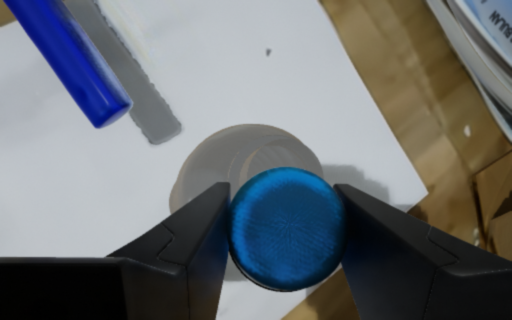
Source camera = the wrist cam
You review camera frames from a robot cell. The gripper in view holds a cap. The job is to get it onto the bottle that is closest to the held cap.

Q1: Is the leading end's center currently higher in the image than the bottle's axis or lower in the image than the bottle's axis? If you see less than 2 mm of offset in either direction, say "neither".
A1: Lower
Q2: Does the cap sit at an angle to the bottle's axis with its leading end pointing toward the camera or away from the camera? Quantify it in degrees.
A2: 15° away
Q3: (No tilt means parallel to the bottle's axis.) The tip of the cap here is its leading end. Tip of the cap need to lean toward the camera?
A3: Yes
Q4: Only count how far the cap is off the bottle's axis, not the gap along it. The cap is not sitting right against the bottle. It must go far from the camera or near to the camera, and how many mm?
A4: Far from the camera, by 3 mm.
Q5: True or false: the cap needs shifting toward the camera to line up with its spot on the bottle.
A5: False
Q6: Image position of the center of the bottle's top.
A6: [286, 179]
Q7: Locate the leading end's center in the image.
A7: [281, 233]
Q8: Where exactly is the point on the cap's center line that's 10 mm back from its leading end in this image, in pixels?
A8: [286, 228]
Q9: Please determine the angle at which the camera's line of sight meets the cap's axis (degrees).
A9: 11
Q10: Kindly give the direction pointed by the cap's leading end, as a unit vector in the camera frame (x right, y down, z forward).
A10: [-0.05, 0.33, 0.94]
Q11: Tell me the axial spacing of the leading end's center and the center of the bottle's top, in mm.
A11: 8
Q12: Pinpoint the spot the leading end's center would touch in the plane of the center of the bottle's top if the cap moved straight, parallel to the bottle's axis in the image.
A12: [272, 230]
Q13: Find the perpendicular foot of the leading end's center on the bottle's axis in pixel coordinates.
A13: [297, 178]
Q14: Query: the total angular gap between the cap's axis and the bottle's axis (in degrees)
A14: 20
